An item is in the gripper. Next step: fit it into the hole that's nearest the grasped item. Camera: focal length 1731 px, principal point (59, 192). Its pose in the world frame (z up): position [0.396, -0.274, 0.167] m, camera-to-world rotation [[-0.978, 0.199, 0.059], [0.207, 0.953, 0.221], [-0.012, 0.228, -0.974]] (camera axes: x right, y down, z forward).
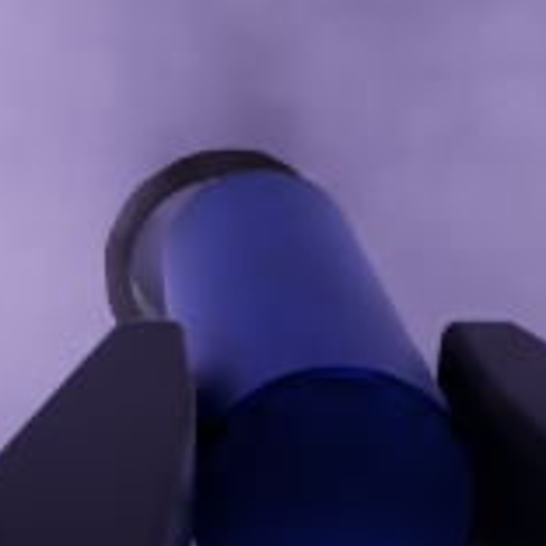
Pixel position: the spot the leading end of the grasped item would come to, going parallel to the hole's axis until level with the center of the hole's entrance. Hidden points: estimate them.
(245, 224)
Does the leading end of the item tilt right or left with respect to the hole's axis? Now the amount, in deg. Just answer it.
1° right
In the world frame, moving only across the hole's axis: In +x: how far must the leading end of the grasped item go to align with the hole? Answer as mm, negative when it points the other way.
3
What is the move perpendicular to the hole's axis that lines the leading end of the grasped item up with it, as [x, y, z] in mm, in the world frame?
[2.6, 3.8, 0.0]
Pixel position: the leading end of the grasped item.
(259, 262)
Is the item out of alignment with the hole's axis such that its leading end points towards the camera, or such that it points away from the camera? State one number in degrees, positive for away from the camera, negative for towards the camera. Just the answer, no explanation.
0
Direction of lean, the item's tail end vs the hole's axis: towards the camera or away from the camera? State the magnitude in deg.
0°
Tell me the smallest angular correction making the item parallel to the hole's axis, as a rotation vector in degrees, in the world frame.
[0, -1, 0]
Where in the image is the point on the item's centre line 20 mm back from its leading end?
(282, 336)
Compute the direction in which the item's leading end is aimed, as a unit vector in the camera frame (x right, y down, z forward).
[0.03, -0.23, 0.97]
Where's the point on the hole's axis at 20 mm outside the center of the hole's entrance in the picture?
(244, 338)
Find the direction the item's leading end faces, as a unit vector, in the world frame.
[-0.02, 0.00, -1.00]
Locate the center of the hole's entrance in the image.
(224, 270)
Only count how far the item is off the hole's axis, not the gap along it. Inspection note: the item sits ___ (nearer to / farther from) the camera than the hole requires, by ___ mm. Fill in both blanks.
Nearer to, 3 mm
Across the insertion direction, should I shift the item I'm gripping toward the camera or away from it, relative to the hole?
I should shift it away from the camera.
